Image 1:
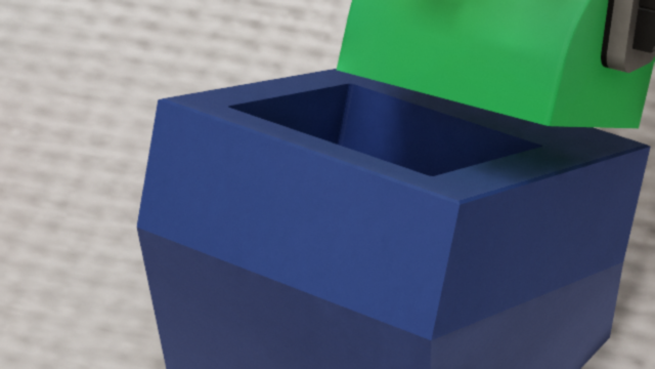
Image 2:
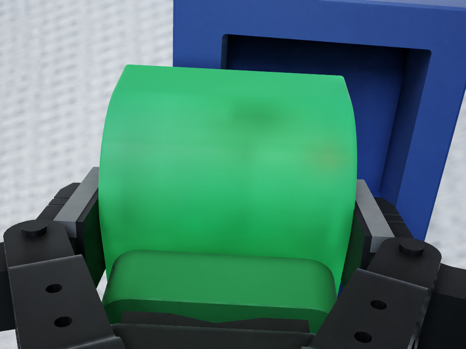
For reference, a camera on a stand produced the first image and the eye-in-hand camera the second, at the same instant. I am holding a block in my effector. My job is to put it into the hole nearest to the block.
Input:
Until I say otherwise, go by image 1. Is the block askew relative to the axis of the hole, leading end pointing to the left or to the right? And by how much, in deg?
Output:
1° left
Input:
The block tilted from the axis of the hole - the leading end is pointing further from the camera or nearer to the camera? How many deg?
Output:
8° nearer
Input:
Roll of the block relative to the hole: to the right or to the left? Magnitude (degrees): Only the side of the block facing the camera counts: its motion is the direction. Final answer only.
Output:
1° right
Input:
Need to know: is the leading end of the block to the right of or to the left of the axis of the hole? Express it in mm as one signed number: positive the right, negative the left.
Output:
+25.4
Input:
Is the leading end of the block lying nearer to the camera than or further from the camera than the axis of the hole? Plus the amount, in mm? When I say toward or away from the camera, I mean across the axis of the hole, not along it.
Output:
8.0 mm nearer
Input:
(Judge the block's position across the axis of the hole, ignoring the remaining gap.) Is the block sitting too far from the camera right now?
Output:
No
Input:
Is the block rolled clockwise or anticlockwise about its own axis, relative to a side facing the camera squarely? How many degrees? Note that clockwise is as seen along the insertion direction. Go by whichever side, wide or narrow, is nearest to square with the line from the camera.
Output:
25° clockwise
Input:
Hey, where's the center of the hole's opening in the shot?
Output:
[388, 126]
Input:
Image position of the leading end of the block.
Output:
[490, 99]
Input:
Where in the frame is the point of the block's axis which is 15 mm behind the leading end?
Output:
[503, 44]
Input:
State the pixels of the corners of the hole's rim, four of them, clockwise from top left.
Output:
[226, 106], [350, 83], [543, 145], [431, 176]
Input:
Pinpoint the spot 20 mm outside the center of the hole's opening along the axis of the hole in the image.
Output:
[402, 55]
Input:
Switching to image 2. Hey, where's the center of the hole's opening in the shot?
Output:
[313, 137]
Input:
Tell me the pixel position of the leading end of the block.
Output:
[230, 161]
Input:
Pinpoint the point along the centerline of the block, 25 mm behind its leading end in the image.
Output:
[226, 211]
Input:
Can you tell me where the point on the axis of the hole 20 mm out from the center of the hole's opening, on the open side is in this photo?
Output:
[317, 164]
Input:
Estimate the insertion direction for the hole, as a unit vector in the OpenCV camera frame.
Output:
[0.07, -0.46, 0.89]
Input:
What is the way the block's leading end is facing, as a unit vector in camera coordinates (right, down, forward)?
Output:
[0.03, -0.57, 0.82]
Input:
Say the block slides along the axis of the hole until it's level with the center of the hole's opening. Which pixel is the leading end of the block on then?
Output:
[233, 142]
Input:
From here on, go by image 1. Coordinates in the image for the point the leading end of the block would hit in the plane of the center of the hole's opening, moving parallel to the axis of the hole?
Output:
[479, 152]
